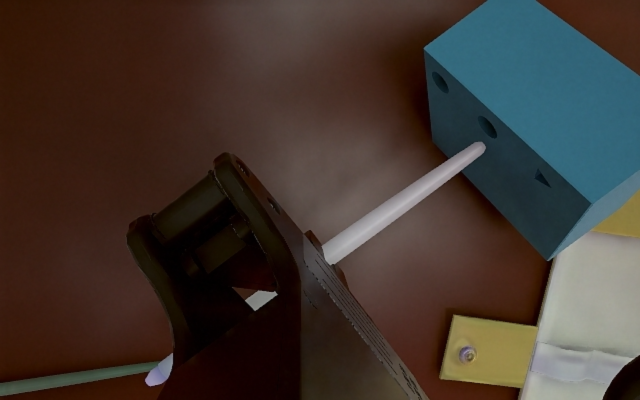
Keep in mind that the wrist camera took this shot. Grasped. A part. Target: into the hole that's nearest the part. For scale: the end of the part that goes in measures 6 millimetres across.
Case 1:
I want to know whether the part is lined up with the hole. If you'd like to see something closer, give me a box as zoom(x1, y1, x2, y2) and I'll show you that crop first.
zoom(400, 70, 530, 200)
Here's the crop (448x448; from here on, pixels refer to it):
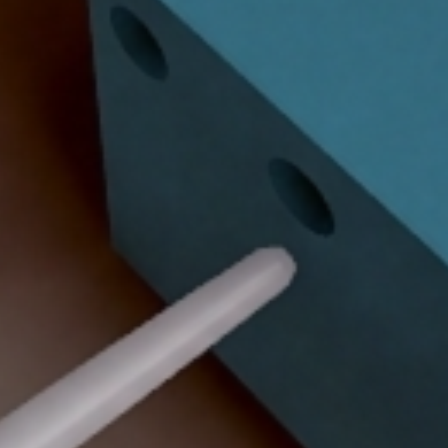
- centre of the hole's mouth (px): (300, 197)
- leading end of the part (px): (287, 257)
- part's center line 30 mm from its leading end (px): (28, 441)
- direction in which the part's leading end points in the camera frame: [0.80, -0.59, -0.11]
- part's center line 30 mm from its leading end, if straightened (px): (34, 444)
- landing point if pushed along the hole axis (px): (308, 242)
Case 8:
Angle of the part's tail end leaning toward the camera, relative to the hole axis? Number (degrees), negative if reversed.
-6
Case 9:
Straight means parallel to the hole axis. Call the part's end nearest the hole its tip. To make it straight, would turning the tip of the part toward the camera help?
No
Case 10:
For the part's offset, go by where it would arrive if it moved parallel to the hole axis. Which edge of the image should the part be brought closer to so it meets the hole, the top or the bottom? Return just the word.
top
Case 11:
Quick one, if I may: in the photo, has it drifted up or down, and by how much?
Down, 3.8 mm
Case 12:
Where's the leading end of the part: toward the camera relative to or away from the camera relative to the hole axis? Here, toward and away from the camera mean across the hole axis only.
away
